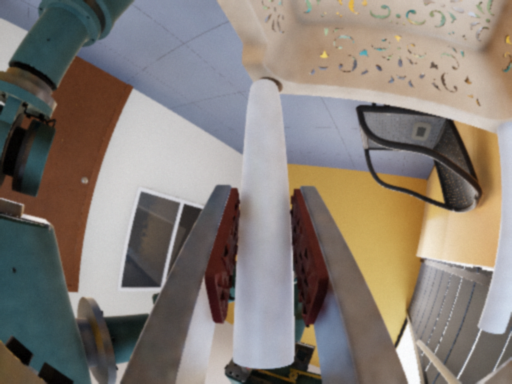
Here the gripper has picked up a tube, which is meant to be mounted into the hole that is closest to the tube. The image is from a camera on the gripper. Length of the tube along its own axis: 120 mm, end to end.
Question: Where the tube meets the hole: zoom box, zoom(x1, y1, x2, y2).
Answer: zoom(160, 40, 320, 200)
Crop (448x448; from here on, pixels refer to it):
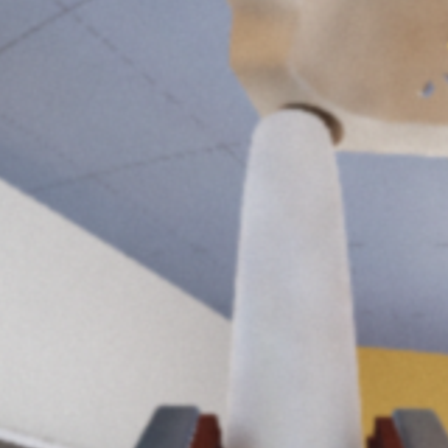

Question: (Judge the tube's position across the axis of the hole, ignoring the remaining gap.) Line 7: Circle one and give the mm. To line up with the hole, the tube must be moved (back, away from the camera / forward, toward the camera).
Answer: Back, away from the camera, 10.3 mm

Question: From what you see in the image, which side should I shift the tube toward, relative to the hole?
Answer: The right

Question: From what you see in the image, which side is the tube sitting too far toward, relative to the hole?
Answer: The left

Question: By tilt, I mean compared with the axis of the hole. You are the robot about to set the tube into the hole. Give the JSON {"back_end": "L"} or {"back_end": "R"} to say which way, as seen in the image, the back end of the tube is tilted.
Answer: {"back_end": "R"}

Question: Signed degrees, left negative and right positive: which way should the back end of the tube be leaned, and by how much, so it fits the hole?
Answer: -10°

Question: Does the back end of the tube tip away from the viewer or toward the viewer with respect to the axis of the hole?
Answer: Toward

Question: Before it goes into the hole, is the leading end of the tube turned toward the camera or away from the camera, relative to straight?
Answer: away

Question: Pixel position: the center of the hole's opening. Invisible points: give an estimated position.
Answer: (307, 126)

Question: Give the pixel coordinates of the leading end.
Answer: (291, 140)

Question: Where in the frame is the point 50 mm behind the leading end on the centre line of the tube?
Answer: (293, 344)

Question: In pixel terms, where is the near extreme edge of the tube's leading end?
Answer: (297, 108)

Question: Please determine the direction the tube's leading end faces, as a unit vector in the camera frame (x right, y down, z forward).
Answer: [0.02, -0.87, 0.49]

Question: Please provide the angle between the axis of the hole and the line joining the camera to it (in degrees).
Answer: 55°

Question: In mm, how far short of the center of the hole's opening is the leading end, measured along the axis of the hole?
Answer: 11.5 mm

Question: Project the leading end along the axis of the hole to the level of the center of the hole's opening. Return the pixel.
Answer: (305, 96)

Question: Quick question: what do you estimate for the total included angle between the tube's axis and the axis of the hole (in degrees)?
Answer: 26°
